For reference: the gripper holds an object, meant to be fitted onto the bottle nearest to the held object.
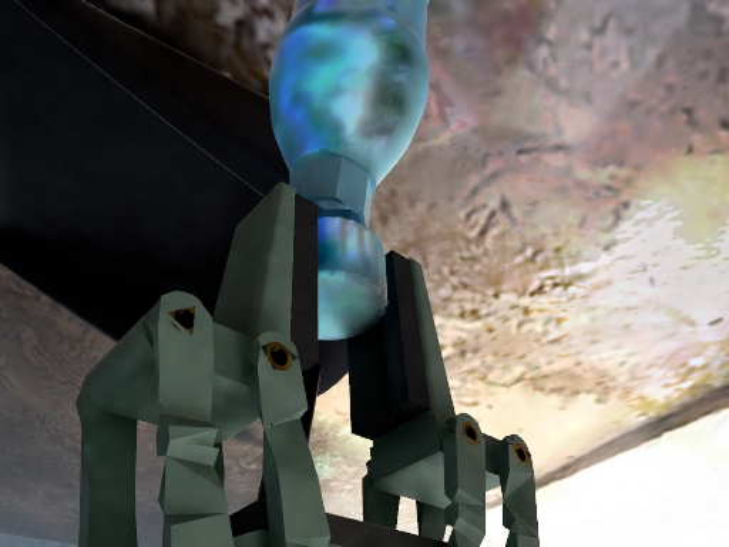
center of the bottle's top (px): (325, 224)
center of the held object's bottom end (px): (329, 255)
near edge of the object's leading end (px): (335, 215)
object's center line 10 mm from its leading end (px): (329, 281)
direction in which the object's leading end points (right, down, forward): [-0.04, -0.76, 0.64]
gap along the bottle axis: 13.0 mm
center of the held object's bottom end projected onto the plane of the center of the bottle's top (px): (335, 220)
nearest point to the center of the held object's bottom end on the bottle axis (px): (319, 258)
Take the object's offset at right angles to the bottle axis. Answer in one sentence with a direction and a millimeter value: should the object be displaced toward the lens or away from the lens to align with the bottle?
It should be displaced 2.7 mm away from the lens.
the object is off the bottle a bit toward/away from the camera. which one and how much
toward, 2.7 mm
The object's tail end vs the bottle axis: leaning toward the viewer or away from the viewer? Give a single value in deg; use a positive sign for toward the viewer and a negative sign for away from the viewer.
+7
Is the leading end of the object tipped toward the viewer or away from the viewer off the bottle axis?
away
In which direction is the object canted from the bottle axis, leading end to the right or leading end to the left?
left
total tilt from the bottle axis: 10 deg
